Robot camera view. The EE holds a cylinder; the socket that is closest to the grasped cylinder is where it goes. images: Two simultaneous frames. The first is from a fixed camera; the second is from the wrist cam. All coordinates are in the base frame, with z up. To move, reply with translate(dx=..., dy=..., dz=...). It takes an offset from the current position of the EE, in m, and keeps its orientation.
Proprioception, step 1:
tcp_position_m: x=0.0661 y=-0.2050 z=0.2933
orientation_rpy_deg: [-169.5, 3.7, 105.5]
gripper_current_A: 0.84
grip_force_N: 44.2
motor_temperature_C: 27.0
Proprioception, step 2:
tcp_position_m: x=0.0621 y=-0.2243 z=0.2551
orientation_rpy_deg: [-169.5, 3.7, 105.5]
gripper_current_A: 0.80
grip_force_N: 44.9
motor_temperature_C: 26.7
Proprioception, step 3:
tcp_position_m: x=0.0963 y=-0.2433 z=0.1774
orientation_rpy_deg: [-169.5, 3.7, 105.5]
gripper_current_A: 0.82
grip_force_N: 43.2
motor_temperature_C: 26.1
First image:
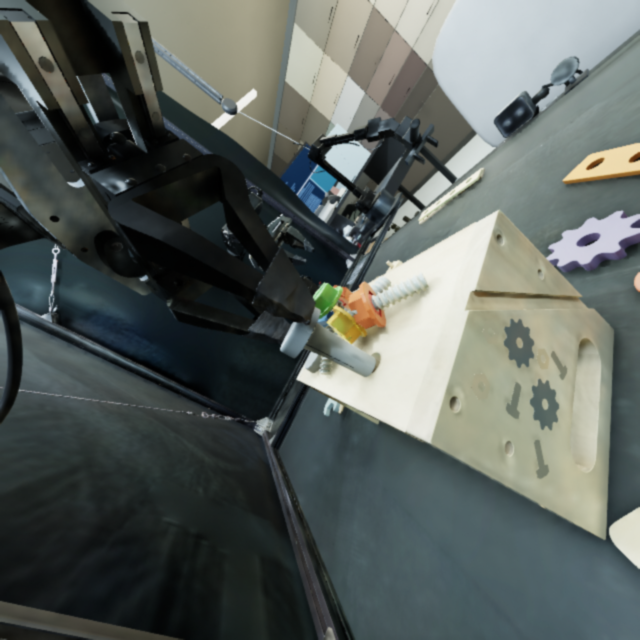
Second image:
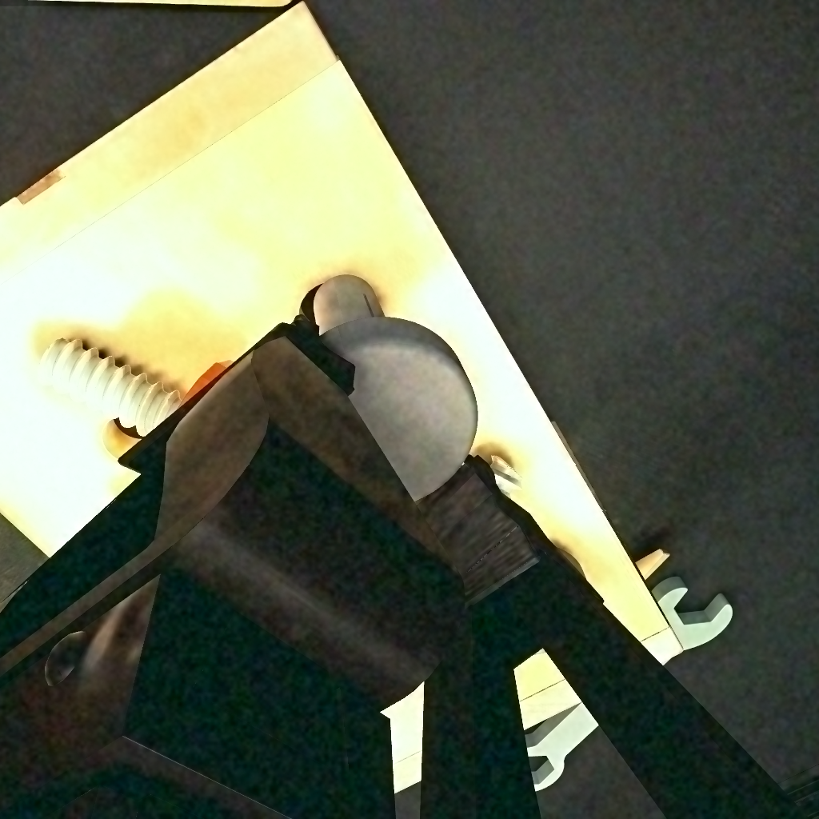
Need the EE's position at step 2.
x=0.0621 y=-0.2243 z=0.2551

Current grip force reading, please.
43.2 N

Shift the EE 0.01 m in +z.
translate(dx=0.0000, dy=0.0000, dz=0.0100)
